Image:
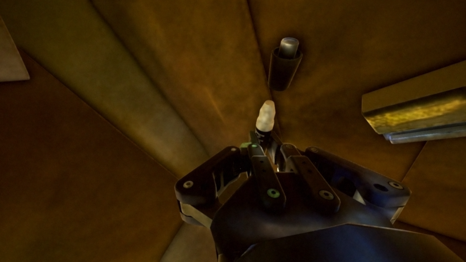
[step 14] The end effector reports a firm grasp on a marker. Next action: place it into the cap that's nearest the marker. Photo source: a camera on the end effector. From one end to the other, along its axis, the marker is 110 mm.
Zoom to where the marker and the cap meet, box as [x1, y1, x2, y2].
[220, 60, 320, 160]
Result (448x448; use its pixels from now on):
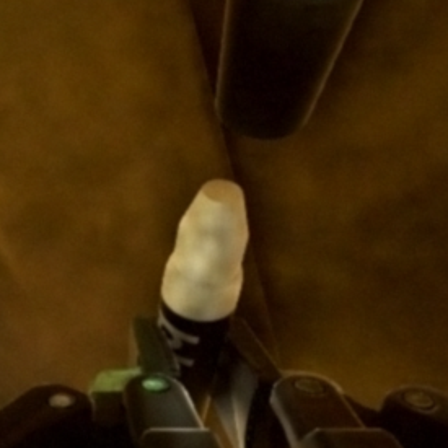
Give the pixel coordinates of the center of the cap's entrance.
[260, 110]
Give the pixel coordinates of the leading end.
[222, 191]
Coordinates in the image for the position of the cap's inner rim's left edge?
[217, 102]
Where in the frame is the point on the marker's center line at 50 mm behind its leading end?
[185, 354]
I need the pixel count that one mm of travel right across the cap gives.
6.1
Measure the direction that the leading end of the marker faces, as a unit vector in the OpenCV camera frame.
[0.01, -0.69, -0.72]
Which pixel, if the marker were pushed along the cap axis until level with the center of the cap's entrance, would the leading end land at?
[246, 96]
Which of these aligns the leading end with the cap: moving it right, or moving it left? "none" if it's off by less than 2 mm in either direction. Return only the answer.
right
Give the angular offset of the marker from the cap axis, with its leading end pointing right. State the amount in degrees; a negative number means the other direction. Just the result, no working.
-1
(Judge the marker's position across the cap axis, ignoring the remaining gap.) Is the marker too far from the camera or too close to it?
Too far from the camera, by 3.2 mm.
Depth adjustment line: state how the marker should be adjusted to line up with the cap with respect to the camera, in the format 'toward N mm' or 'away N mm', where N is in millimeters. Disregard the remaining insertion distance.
toward 3.2 mm
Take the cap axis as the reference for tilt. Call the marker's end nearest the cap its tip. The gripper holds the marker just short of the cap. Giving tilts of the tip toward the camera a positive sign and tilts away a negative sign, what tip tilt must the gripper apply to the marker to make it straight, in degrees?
+6°
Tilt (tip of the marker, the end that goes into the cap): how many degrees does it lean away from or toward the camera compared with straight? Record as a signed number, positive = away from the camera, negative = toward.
6°
